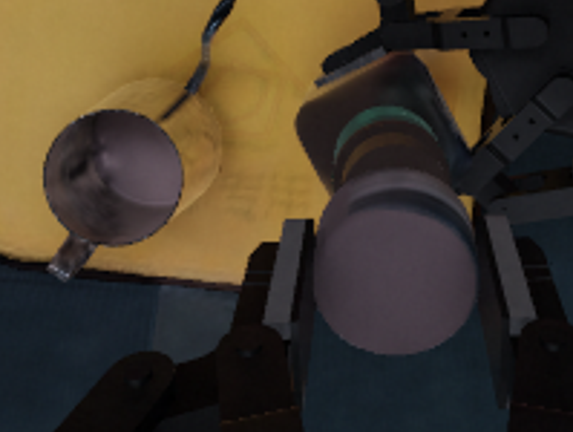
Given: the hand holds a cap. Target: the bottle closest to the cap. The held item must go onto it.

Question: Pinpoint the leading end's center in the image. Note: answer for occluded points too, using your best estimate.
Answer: (394, 238)

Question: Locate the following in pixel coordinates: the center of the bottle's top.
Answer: (395, 198)

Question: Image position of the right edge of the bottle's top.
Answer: (449, 190)

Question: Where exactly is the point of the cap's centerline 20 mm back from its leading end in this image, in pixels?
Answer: (396, 284)

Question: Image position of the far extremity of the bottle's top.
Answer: (403, 252)

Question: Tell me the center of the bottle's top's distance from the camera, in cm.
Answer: 23.2 cm

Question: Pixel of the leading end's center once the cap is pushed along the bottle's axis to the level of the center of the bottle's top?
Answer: (390, 205)

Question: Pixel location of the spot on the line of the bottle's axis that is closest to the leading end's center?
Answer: (400, 230)

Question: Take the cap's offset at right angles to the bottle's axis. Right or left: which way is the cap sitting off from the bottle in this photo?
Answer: left

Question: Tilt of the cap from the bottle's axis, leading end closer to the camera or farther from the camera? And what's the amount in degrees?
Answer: closer, 11°

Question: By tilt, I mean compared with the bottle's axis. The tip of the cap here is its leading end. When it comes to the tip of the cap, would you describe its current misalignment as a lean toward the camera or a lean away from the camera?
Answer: Toward

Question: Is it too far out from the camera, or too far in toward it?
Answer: Too far out from the camera, 2 mm.

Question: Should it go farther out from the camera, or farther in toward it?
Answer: Farther in toward the camera, 2 mm.

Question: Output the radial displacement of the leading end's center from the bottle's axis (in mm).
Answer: 3 mm
